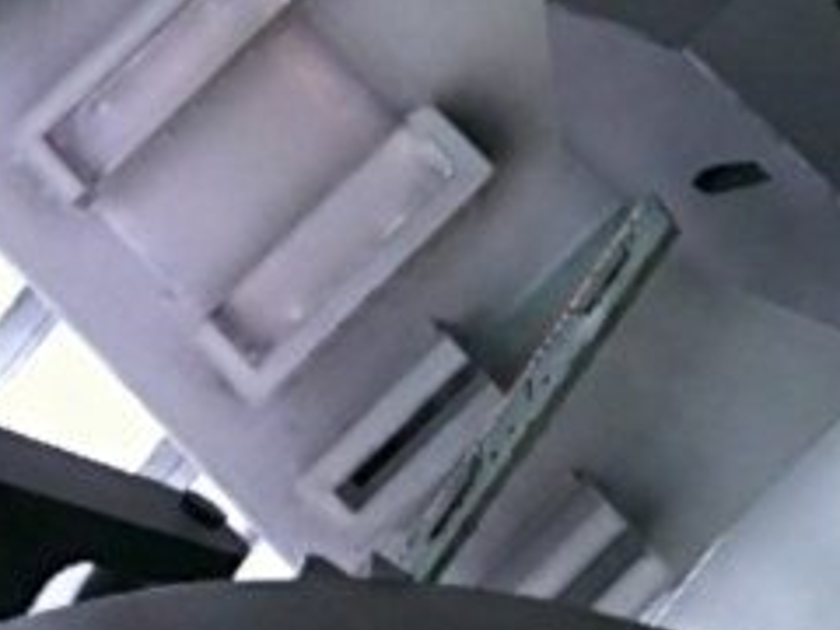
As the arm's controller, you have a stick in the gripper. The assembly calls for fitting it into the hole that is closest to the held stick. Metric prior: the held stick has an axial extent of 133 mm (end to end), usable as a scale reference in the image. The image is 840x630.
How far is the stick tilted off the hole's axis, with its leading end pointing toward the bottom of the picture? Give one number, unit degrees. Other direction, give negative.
-10
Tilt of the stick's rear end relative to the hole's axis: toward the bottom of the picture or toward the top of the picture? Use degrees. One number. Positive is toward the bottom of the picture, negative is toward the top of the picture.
+10
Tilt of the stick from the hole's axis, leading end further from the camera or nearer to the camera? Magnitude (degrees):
nearer, 15°
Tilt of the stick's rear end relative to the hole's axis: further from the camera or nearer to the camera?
further
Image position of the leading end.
(664, 207)
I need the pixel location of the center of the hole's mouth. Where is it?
(724, 178)
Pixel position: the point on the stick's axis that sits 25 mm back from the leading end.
(554, 367)
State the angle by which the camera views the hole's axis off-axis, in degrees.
77°
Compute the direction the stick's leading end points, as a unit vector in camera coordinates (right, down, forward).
[0.52, -0.84, -0.19]
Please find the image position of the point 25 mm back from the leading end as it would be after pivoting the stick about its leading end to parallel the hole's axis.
(523, 346)
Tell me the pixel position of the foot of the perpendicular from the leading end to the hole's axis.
(679, 222)
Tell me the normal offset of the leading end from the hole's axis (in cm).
0.26 cm
